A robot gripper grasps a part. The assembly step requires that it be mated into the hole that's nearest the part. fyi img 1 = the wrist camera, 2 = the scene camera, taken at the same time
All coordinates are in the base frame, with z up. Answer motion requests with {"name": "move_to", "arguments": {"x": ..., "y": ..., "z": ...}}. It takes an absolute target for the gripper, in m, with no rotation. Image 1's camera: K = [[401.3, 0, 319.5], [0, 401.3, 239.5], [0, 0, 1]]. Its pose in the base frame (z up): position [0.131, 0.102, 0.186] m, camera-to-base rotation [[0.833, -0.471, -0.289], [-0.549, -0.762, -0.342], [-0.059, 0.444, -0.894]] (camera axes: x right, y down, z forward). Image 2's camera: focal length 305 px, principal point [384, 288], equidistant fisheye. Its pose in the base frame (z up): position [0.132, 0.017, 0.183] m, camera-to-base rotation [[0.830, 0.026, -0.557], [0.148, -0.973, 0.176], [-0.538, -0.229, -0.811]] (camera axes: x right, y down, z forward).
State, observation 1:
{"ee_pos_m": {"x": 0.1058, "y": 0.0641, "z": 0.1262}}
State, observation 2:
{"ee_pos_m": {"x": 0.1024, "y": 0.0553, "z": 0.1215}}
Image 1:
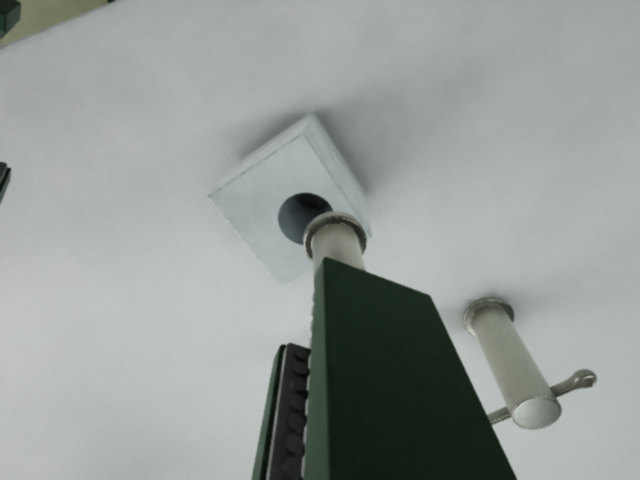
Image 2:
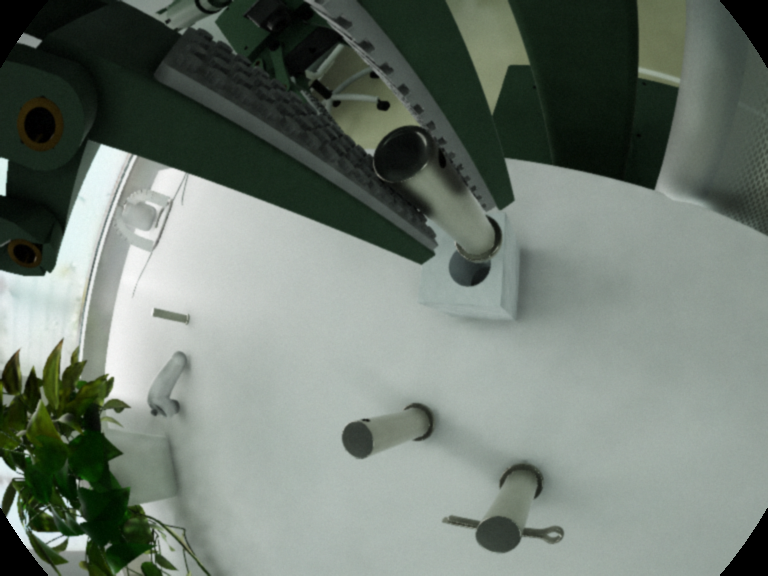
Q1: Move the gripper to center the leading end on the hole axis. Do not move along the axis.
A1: {"name": "move_to", "arguments": {"x": 0.0887, "y": 0.0549, "z": 0.1215}}
